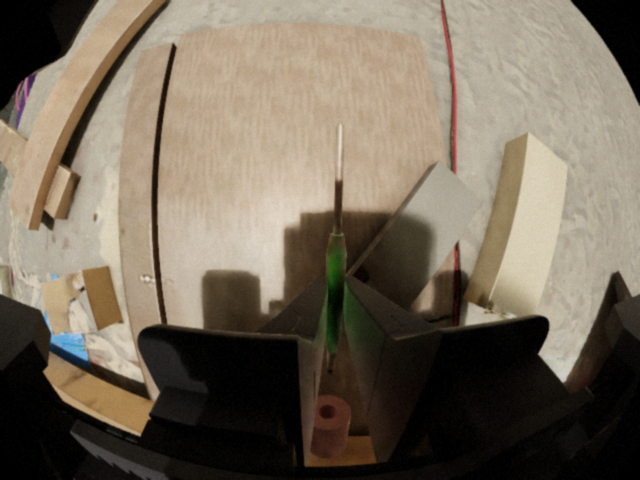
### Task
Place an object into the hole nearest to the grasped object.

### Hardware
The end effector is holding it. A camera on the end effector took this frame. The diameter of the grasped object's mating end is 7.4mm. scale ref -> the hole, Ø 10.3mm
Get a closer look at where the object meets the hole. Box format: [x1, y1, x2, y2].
[250, 310, 390, 450]
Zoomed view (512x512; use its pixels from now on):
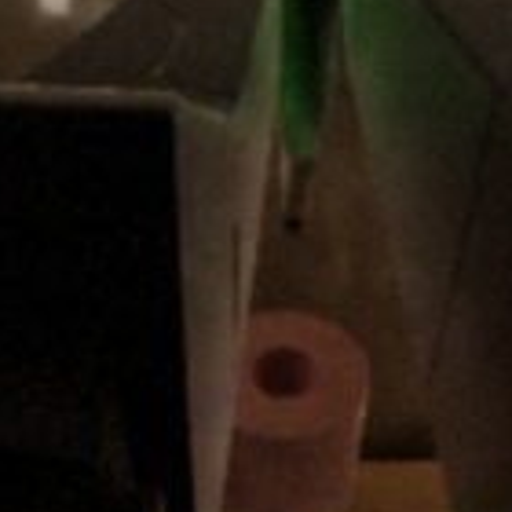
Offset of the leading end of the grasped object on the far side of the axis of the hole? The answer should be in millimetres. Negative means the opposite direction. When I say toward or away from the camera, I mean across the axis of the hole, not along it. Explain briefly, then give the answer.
Leading end at (294, 228), hole at (284, 372)
Gap along the axis ≈ 31.8 mm
Pushed straight in, it lands at (287, 360)
Its miss has a component of 11.6 px away from the camera
Scale that way ≈ 4.9 px/mm
Offset = 11.6 / 4.9 = 2.4 mm
=> 2.4
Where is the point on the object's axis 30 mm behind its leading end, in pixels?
(304, 51)
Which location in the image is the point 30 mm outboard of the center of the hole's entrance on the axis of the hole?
(290, 248)
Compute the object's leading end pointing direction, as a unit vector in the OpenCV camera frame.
[-0.02, 0.96, 0.27]
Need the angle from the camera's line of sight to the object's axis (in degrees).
45°
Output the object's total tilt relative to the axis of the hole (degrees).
2°
